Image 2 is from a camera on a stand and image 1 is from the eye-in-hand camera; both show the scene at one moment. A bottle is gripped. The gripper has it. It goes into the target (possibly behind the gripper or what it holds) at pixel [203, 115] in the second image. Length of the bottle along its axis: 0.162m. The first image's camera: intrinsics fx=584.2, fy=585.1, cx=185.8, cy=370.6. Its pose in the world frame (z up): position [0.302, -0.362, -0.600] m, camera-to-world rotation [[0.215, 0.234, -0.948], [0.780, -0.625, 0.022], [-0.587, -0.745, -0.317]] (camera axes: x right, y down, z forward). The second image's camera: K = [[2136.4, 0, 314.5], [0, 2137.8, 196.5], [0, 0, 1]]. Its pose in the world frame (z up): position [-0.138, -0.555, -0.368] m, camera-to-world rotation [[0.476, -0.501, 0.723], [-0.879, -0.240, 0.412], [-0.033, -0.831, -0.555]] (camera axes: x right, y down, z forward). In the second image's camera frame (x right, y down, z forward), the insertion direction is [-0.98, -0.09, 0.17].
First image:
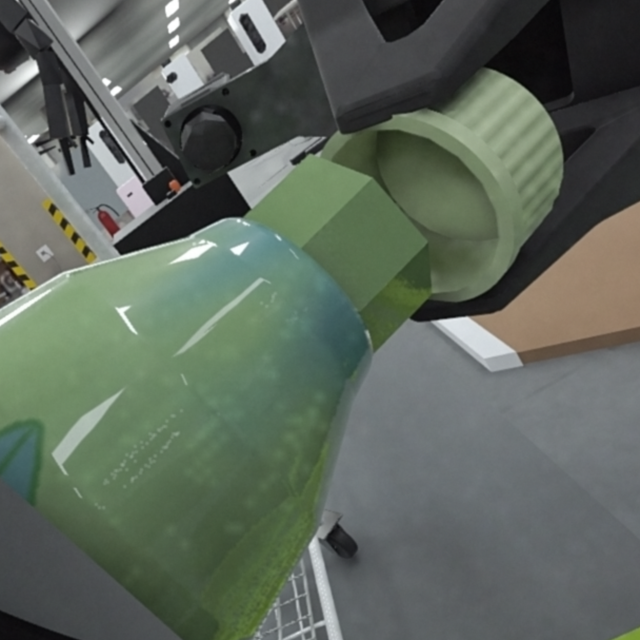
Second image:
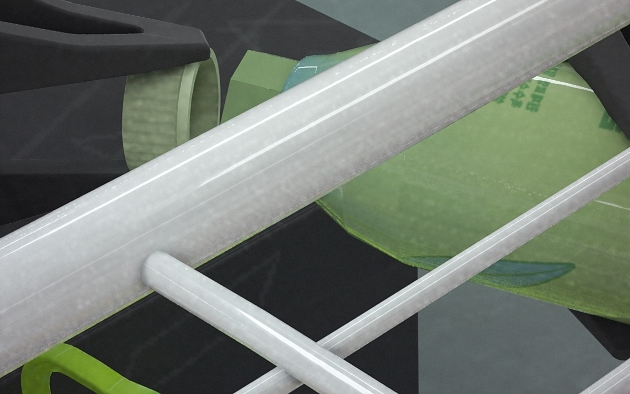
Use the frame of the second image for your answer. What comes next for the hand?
Tilt the bottle's tail end 9° up in the image and 7° away from the camera, pivoting on its leading end. Shift the bottle 3.6 mm down in the image and 1.7 mm away from the camera. Then slide it straight in.
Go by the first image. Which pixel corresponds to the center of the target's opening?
[404, 217]
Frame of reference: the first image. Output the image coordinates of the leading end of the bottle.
[355, 233]
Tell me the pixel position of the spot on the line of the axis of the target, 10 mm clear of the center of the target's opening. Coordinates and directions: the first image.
[365, 258]
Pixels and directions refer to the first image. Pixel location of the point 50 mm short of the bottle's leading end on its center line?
[100, 488]
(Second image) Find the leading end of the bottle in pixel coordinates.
[243, 103]
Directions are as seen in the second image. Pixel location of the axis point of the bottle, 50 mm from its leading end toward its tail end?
[445, 154]
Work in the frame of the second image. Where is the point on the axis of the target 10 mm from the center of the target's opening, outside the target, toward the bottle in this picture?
[245, 119]
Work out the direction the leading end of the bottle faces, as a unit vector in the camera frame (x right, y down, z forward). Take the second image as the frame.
[-0.93, -0.24, 0.29]
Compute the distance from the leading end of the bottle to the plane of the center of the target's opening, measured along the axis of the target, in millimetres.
9.6 mm
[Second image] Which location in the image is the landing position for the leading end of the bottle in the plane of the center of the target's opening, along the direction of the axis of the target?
[203, 100]
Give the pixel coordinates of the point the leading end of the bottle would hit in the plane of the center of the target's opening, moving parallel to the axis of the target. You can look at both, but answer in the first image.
[393, 193]
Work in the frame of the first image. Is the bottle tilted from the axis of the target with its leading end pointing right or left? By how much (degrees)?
Right, 1°
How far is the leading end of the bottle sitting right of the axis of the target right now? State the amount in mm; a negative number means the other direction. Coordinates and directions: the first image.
-3.5
